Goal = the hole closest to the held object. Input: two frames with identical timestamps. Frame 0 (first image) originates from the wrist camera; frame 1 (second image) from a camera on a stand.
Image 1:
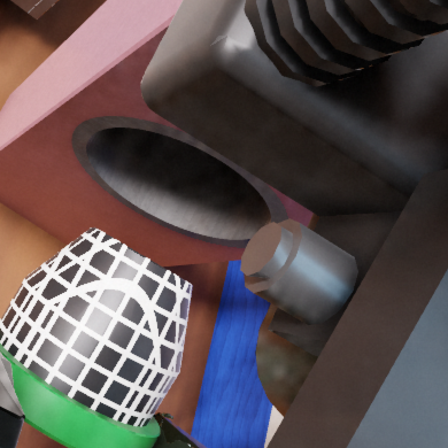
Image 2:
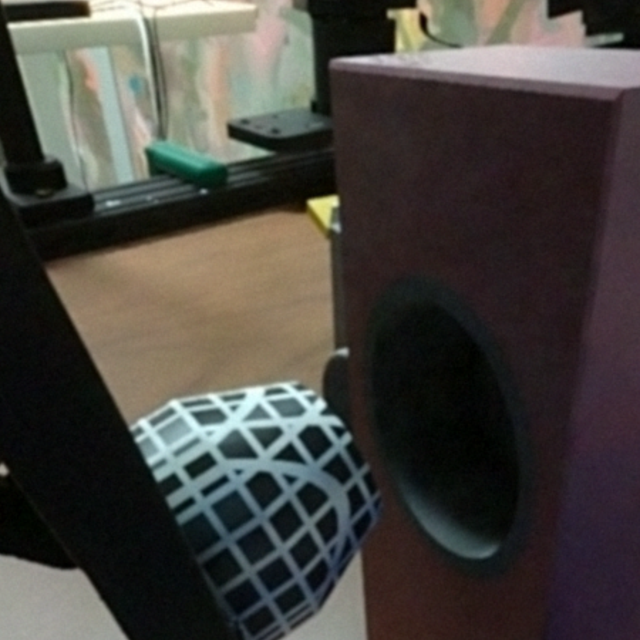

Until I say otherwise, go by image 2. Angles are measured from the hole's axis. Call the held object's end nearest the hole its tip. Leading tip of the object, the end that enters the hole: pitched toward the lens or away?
Toward the lens

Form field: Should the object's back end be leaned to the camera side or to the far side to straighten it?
The back end should be leaned 7° to the camera side.

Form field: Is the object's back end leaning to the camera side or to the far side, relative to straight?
The back end leans 7° to the far side.

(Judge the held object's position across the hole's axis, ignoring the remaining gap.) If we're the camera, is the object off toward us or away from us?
toward us

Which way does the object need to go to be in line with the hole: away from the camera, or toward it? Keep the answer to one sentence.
It needs to go away from the camera.

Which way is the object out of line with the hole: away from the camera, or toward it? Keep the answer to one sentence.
It is out of line toward the camera.

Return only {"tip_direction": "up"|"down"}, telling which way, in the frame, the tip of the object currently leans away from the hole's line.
{"tip_direction": "up"}

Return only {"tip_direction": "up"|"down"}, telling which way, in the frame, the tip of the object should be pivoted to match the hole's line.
{"tip_direction": "down"}

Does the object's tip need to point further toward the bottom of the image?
Yes

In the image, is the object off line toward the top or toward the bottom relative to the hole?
Toward the top

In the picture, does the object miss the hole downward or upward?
It misses upward in the picture.

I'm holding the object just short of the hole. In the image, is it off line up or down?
up
